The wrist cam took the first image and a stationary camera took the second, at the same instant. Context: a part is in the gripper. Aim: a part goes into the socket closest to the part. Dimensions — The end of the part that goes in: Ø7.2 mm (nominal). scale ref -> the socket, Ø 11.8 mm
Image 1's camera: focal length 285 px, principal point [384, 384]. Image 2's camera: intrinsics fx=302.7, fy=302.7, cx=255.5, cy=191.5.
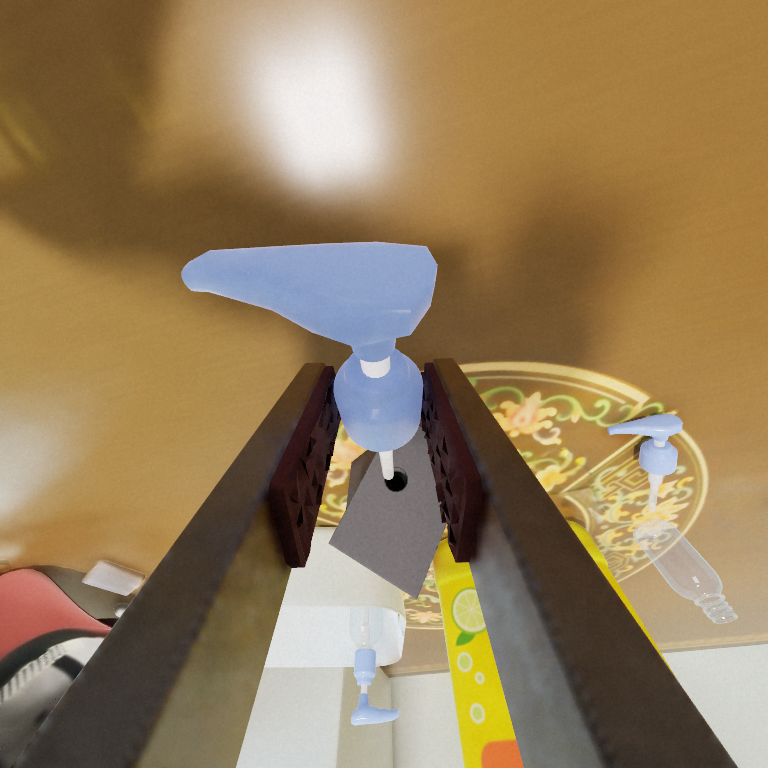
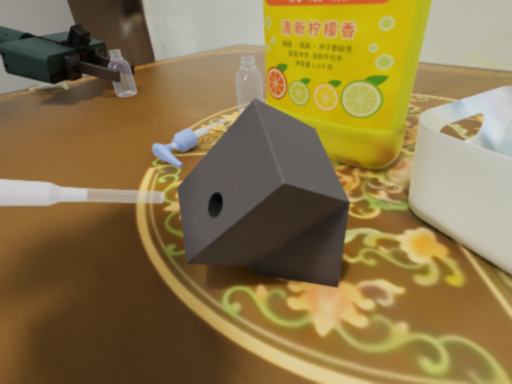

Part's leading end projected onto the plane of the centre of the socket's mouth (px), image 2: [218, 207]
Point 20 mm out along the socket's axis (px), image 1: [396, 474]
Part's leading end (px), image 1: [388, 474]
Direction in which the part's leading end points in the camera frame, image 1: [0.04, 0.54, 0.84]
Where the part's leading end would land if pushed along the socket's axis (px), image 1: [389, 480]
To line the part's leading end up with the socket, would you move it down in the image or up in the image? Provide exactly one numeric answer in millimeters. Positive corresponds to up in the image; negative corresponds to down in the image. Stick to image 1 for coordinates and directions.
1
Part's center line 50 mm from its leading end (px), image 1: [383, 426]
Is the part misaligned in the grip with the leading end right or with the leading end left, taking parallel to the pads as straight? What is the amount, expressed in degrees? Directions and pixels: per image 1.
Right, 1.1°
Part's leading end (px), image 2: [162, 197]
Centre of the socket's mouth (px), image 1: [396, 479]
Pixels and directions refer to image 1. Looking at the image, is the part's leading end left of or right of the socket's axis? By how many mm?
Left, 3 mm
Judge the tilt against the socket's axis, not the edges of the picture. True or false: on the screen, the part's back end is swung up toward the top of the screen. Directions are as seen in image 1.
True
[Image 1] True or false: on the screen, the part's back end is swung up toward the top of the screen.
True
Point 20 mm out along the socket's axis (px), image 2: [176, 197]
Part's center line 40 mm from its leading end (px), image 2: [41, 193]
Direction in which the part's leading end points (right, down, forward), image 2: [0.80, 0.04, 0.60]
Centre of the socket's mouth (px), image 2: [215, 205]
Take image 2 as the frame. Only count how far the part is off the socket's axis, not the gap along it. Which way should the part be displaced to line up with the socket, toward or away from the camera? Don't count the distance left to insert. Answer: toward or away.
away
